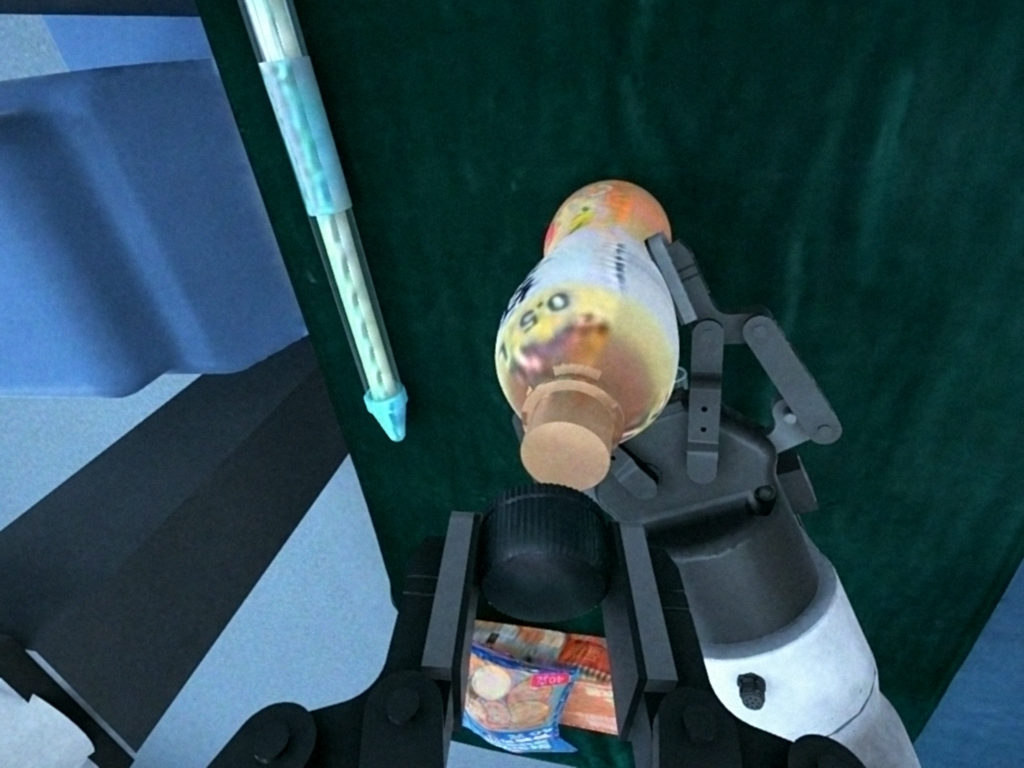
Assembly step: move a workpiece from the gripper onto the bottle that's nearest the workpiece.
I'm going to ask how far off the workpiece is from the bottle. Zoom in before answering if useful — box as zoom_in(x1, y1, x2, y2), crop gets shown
zoom_in(400, 350, 680, 630)
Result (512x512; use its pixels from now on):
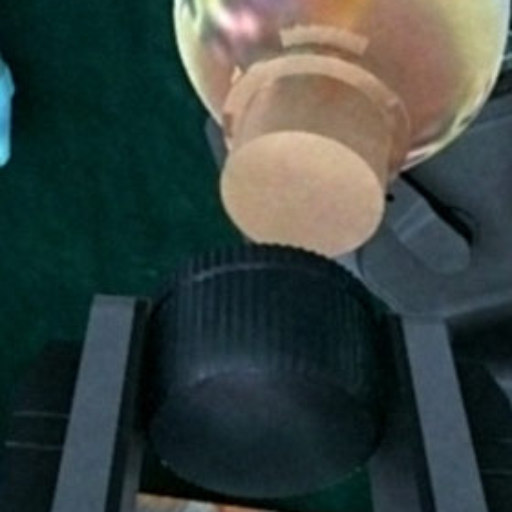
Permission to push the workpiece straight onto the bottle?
No. Swing the workpiece's rear end 10 degrees to the left, pivoting on its leading end. Move the workpiece 2 mm to the right and 1 mm toward the viewer. Then guide it straight on.
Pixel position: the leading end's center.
(261, 320)
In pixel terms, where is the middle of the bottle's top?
(300, 197)
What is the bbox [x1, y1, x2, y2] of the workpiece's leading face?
[147, 241, 376, 389]
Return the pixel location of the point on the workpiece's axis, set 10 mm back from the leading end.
(261, 386)
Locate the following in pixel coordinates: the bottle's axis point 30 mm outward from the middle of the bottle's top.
(268, 353)
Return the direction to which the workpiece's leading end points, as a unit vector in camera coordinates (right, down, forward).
[0.04, -0.60, 0.80]
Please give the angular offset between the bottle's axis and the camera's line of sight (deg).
42 degrees
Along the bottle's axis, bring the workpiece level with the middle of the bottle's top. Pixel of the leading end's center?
(288, 199)
